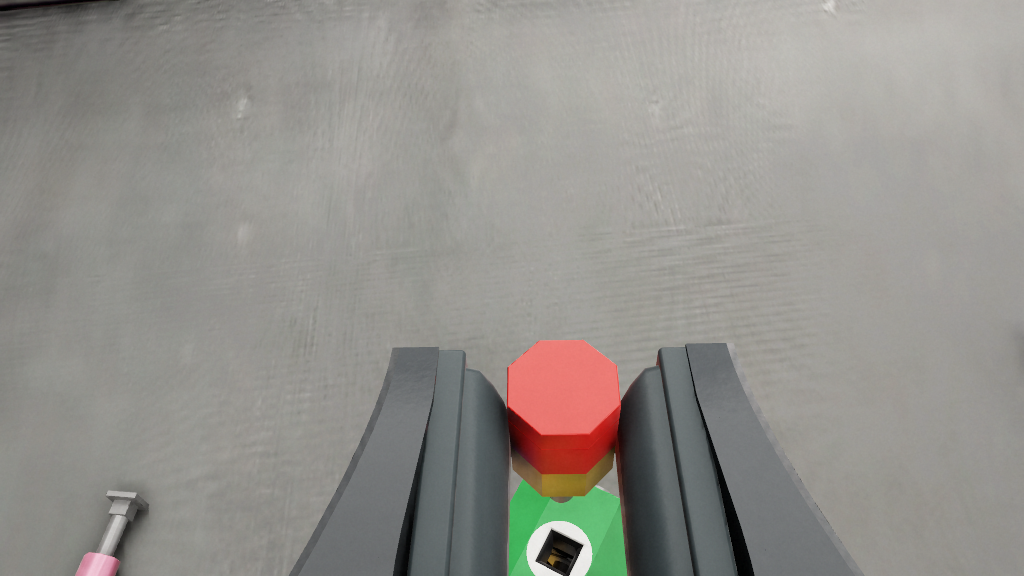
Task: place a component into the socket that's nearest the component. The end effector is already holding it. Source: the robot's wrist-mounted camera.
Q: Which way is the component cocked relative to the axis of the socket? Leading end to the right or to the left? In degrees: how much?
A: Left, 1 deg
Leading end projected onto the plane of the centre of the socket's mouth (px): (561, 535)
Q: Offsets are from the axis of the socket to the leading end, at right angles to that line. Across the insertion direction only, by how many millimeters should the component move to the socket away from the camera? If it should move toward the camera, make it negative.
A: -3.5 mm
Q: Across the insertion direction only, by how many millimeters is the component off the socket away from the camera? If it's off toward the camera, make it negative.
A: +3.5 mm
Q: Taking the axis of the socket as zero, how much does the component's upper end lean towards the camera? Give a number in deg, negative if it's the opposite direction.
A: -1
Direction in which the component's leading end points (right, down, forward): [0.04, 0.63, 0.77]
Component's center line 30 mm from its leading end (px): (562, 409)
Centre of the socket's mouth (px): (559, 552)
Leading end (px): (560, 494)
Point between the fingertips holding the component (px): (560, 391)
